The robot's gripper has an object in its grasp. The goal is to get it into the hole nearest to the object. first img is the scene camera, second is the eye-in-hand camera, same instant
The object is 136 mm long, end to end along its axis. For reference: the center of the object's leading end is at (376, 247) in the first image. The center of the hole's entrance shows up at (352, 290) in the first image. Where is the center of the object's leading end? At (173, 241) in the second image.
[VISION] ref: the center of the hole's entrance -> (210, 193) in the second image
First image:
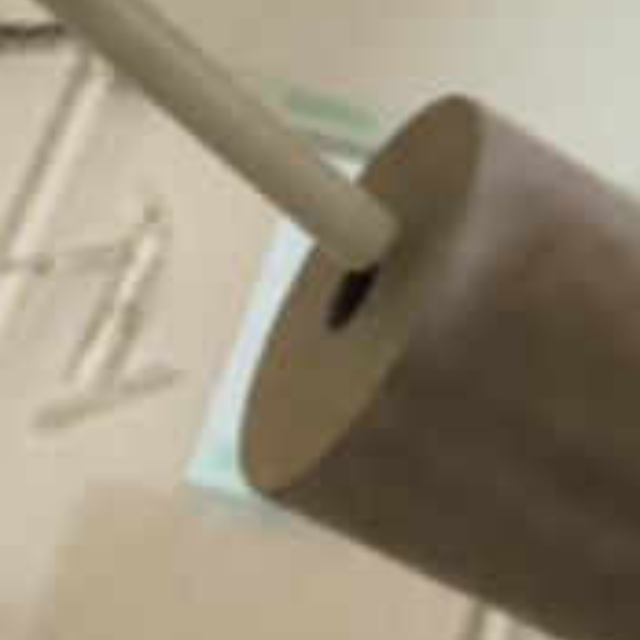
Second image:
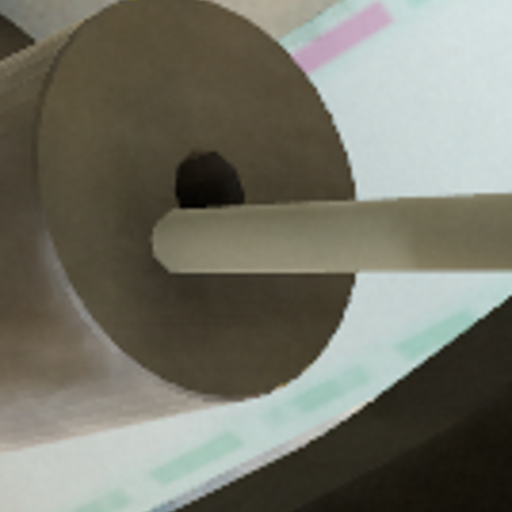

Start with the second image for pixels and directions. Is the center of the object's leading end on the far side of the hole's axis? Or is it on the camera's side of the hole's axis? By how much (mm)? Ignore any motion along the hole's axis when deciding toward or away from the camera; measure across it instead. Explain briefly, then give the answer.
The second image: leading end at (173, 241), hole at (210, 193)
The first image: leading end at (376, 247), hole at (352, 290)
Let g be the gap along the axis, d the offset away from the second image's camera, and s the offset downward in the second image
s ≈ 2.8 mm
In the second image it looks -4.2 mm out along the axis: 0.68 g + 0.74 d - 0.01 s = -4.2
In the first image it looks 0.0 mm out along the axis: 0.96 g + 0.28 d + 0.03 s = 0.0
Solving: g = 2.1 mm, d = -7.6 mm
Final answer: camera's side, 7.6 mm
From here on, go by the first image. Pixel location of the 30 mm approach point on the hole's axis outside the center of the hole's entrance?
(5, 99)
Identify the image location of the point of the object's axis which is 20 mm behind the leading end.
(172, 69)
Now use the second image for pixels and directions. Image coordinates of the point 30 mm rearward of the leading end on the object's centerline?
(446, 234)
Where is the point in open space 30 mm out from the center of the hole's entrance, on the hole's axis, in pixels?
(470, 99)
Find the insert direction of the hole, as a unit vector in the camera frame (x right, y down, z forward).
[-0.62, 0.17, 0.76]
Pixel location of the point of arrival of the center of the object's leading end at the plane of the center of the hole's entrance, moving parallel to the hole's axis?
(157, 247)
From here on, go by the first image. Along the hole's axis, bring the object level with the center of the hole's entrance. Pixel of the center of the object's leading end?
(400, 261)
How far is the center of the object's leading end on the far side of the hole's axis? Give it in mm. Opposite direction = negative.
-7.2
